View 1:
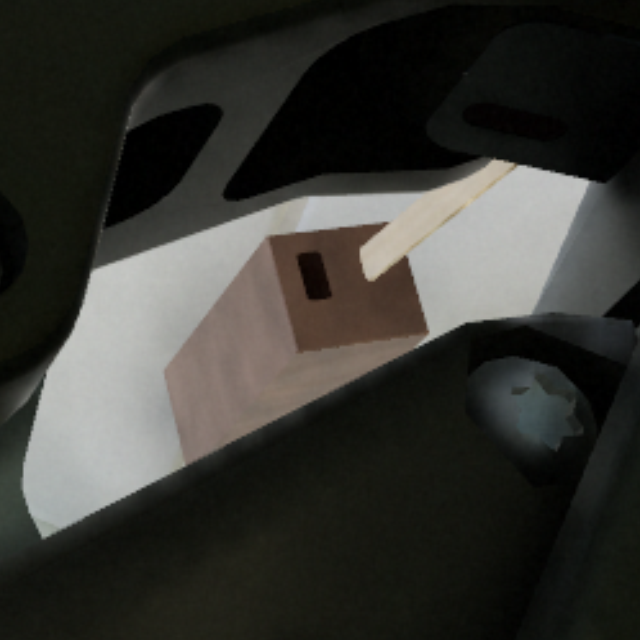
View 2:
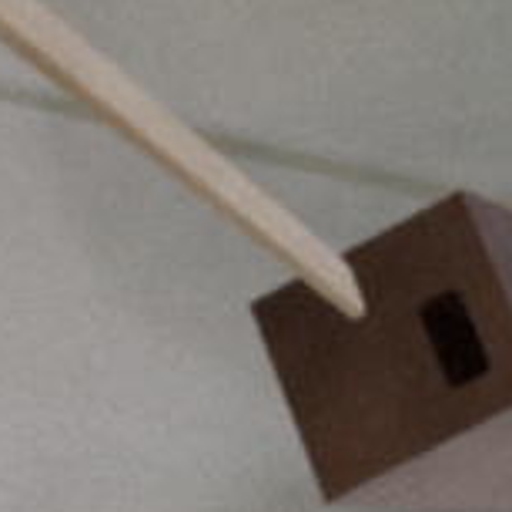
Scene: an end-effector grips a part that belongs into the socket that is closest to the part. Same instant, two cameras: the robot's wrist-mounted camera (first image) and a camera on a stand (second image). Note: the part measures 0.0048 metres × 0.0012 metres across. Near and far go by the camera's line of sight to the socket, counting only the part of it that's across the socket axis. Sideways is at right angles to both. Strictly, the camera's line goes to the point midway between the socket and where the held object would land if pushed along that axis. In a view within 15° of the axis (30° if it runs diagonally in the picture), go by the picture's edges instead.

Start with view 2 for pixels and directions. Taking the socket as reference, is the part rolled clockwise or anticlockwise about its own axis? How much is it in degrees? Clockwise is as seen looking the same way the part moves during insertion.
anticlockwise, 2 degrees

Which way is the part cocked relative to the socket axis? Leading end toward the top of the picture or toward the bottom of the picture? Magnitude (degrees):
down, 10 degrees

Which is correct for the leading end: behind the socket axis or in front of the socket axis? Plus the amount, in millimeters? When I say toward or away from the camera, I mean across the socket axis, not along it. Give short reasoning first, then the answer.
View 2: leading end at [351, 292], socket at [453, 338]
View 1: leading end at [366, 264], socket at [314, 275]
Let g be the gap along the axis, d the offset away from view 2's camera, and s the offset downward in view 2
s ≈ -1.4 mm
In view 2 it looks 8.4 mm out along the axis: 0.36 g + 0.93 d + 0.01 s = 8.4
In view 1 it looks 5.7 mm out along the axis: 0.51 g + 0.17 d + 0.85 s = 5.7
Solving: g = 12.0 mm, d = 4.4 mm
=> behind, 4.4 mm

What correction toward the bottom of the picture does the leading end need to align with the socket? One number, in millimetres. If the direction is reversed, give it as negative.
1.4
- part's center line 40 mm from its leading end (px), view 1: [462, 186]
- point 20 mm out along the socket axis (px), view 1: [362, 217]
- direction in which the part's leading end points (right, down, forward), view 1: [-0.37, 0.31, 0.88]
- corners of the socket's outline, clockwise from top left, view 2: [416, 307], [456, 285], [492, 369], [451, 391]
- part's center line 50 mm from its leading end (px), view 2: [33, 31]
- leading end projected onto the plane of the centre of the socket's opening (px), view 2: [409, 308]
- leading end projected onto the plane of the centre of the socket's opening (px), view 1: [336, 298]

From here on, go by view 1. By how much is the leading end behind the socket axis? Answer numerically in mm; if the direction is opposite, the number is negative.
-0.4

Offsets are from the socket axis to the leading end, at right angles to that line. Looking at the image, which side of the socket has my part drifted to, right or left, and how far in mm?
Right, 4.5 mm

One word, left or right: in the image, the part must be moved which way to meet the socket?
left
